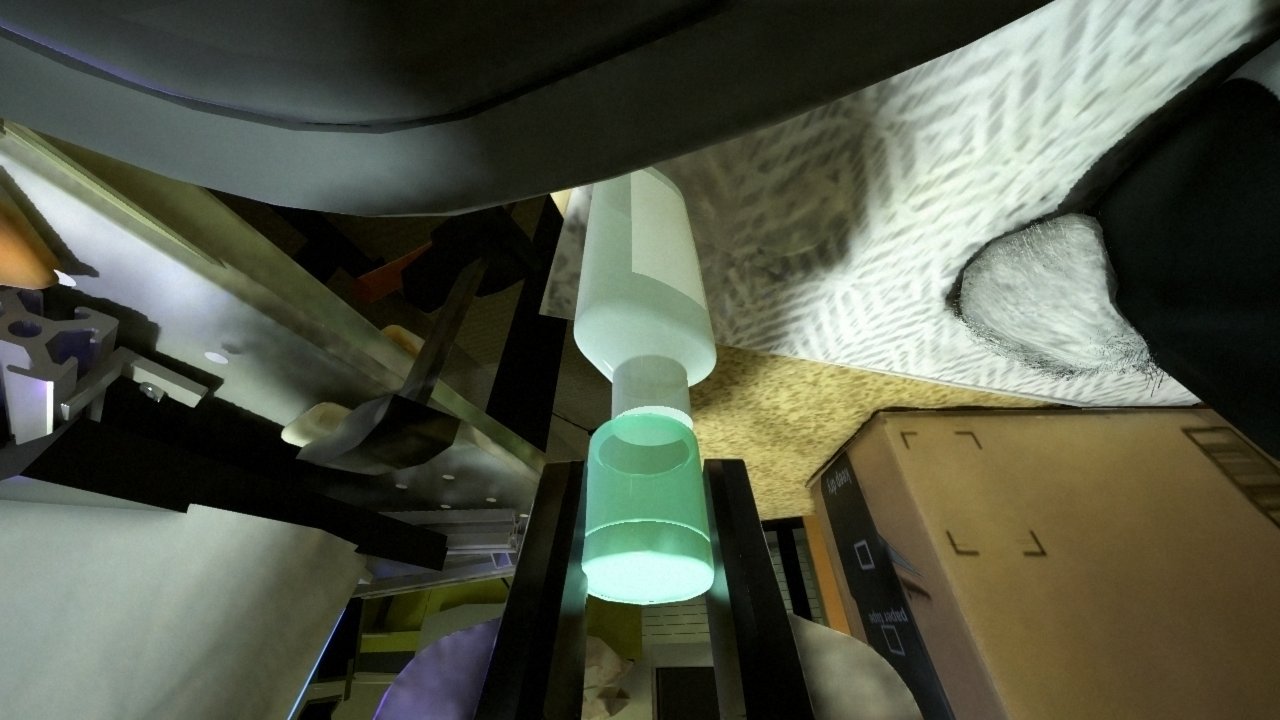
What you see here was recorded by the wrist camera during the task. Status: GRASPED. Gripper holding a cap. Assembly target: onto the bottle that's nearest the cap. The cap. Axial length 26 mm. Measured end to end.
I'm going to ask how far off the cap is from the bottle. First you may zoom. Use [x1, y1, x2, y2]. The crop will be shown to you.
[510, 340, 800, 630]
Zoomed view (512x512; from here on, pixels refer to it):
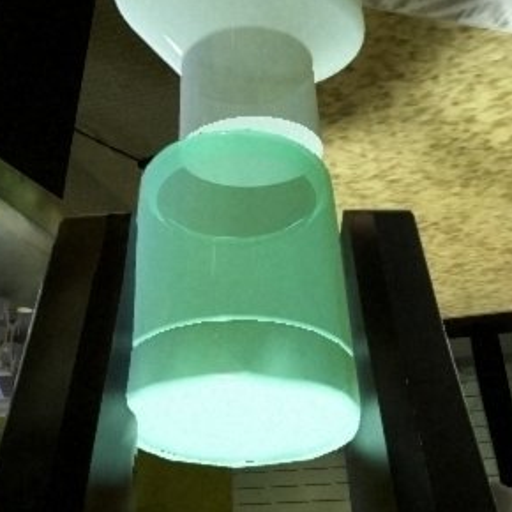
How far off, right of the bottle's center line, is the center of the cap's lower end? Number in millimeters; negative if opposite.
-1.9
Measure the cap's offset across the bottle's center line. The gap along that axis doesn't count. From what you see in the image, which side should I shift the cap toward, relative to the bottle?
The right
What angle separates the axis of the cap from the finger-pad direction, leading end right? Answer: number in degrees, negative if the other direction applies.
0
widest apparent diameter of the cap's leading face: 191 px
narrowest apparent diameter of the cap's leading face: 112 px
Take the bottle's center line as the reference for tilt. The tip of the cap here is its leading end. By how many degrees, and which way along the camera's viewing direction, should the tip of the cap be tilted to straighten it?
10° toward the camera
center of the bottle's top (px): [250, 154]
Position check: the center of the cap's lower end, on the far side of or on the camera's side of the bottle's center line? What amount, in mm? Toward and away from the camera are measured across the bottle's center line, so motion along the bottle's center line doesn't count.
0.3 mm to the far side
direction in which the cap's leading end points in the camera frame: [0.00, -0.66, 0.75]
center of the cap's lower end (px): [236, 189]
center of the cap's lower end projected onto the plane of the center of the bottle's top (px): [235, 156]
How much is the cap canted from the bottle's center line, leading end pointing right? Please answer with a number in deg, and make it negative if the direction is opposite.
1
